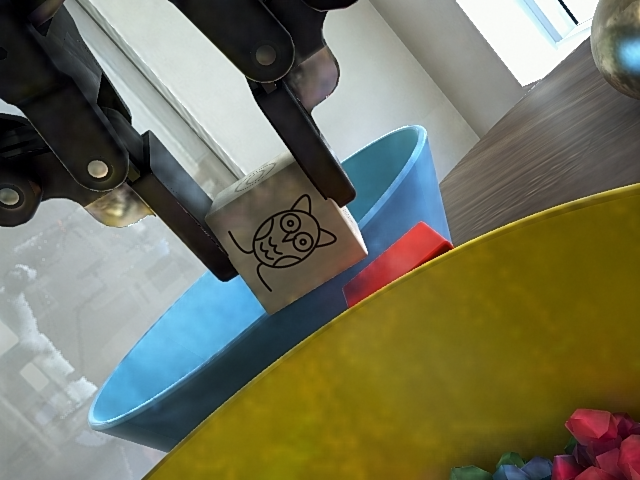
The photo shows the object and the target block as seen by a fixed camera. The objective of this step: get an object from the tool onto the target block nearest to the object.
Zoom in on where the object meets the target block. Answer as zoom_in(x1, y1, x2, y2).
zoom_in(160, 120, 520, 480)
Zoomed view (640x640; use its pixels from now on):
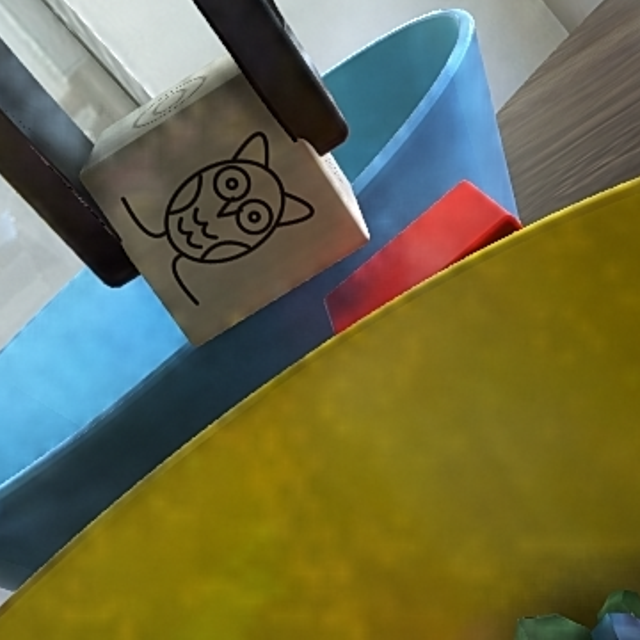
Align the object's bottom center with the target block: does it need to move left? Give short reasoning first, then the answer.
Bottom at (279, 263), target block at (406, 259)
Gap along the axis ≈ 8.4 mm
Pushed straight on, it lands at (315, 303)
Its miss has a component of 97.3 px left
Scale that way ≈ 6.82 px/mm
Offset = 97.3 / 6.82 = 14.3 mm
So: No
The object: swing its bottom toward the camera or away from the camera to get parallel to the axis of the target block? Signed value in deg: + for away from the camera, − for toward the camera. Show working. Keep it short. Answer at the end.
If it were straight, the object would be seen about 78° from end-on
It's seen about 73° from end-on
Its upper end leans 78 - 73 = 5° toward the camera, so its bottom points away from the camera
So: -5
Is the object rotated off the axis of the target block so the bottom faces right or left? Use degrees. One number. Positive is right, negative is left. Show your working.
Bottom at (279, 263)
20 mm back along its center line: (206, 155)
If it were straight, that would be at (190, 166)
The difference has a component of 18.7 px right
At about 6.74 px/mm, that's 18.7 / 6.74 = 2.8 mm
Its upper end leans asin(2.8 / 20) = 8° that way, so its bottom points left
So: -8
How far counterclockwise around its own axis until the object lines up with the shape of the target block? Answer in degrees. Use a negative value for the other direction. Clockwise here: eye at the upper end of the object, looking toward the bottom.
4
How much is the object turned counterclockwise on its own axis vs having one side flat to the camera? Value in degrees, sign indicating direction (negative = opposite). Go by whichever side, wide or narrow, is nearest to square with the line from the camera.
-8
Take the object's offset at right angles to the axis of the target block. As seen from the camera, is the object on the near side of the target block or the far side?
far
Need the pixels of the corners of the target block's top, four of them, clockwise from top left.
(320, 299), (464, 175), (511, 211), (339, 358)
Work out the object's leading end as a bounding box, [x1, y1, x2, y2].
[194, 186, 373, 351]
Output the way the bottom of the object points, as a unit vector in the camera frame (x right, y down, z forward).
[0.54, 0.80, 0.26]
